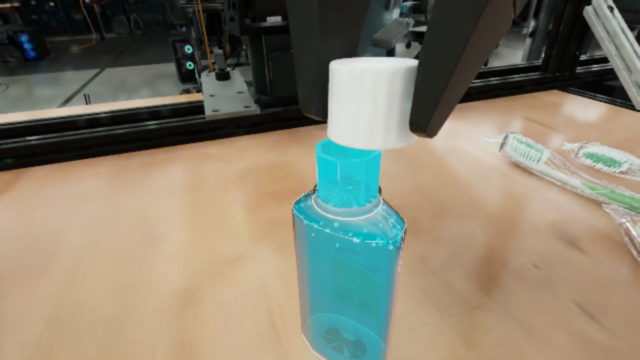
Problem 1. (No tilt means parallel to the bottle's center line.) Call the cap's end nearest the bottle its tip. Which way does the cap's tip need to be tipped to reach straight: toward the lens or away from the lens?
Away from the lens, by 5°.
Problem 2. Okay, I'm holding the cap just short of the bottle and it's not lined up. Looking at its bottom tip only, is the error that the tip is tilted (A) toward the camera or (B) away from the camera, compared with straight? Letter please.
A
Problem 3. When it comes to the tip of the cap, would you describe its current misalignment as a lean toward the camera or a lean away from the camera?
Toward
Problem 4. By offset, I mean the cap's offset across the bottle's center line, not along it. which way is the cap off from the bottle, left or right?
right
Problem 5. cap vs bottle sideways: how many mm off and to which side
6 mm, right
